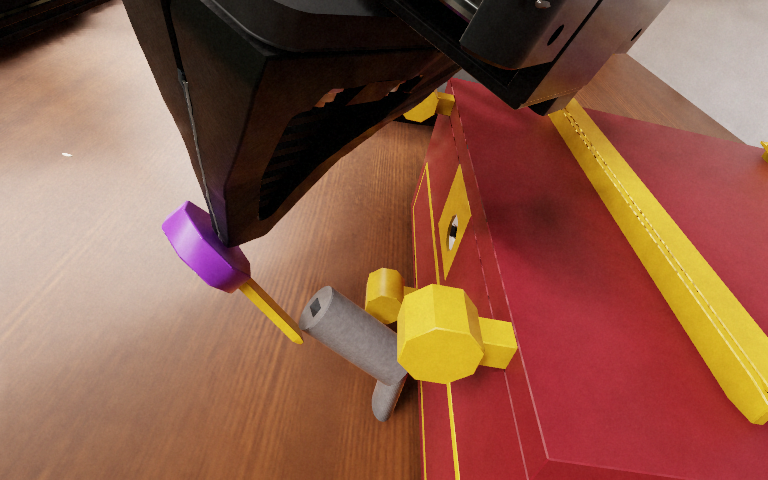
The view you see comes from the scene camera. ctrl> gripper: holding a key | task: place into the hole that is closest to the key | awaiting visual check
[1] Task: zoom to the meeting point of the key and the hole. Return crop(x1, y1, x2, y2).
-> crop(170, 230, 360, 420)
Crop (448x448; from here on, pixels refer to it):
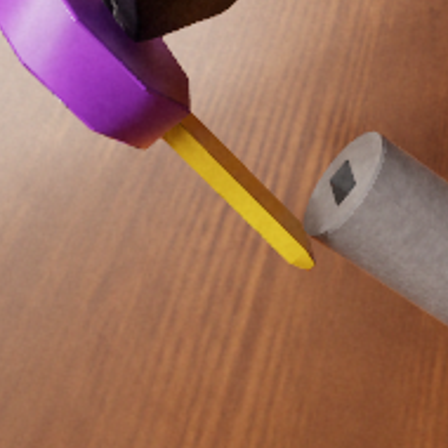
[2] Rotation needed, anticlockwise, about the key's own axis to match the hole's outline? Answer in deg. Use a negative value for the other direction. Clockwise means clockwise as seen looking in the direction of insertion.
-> -1
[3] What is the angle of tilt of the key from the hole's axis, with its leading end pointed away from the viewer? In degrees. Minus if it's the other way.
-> 4
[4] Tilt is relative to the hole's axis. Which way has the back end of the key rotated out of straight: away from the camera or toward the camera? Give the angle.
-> Toward the camera, 4°
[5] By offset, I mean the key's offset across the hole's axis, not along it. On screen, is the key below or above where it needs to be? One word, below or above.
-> below
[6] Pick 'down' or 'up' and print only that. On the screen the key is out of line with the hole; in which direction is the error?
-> down
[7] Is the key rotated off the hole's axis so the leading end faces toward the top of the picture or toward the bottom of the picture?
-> down
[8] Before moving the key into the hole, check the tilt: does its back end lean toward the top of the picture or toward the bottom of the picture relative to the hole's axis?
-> up
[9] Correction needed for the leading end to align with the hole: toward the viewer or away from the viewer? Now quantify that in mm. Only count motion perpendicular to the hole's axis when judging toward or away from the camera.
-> away, 7 mm
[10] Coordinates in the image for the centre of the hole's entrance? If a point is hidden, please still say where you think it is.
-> [342, 182]
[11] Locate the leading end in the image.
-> [309, 256]
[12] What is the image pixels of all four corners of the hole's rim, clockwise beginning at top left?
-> [347, 158], [356, 184], [337, 207], [329, 179]
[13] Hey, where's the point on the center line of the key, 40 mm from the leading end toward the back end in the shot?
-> [95, 43]
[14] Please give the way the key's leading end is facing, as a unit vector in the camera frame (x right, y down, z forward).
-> [0.57, 0.72, 0.40]
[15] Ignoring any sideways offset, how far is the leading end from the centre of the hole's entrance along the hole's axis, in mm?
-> 0 mm
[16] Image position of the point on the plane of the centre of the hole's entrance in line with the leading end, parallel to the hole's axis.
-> [312, 258]
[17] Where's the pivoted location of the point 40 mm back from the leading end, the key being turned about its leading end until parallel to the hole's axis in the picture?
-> [47, 88]
